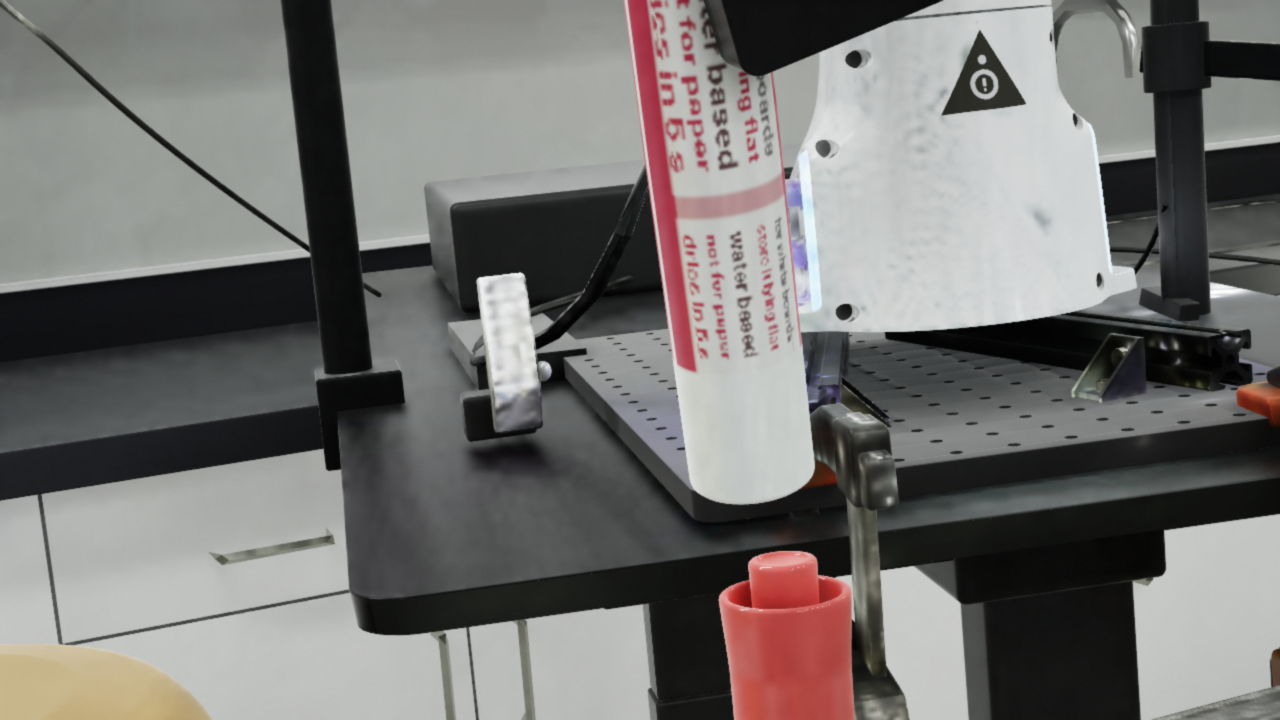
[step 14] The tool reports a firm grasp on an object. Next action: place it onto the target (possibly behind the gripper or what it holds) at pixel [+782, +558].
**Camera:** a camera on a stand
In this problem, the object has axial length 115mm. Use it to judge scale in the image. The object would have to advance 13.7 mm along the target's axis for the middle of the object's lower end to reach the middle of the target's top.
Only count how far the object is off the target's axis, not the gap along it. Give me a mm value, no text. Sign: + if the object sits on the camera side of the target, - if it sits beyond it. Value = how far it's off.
8
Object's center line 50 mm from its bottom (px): (708, 120)
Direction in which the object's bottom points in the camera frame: [0.13, 0.91, 0.39]
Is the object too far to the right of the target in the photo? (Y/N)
N
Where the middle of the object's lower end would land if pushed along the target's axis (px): (760, 575)
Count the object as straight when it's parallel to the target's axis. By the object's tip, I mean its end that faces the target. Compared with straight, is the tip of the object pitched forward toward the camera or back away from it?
The tip is pitched back away from the camera.
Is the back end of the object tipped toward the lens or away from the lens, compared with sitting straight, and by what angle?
Toward the lens, 14°
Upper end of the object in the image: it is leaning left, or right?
left
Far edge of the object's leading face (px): (750, 449)
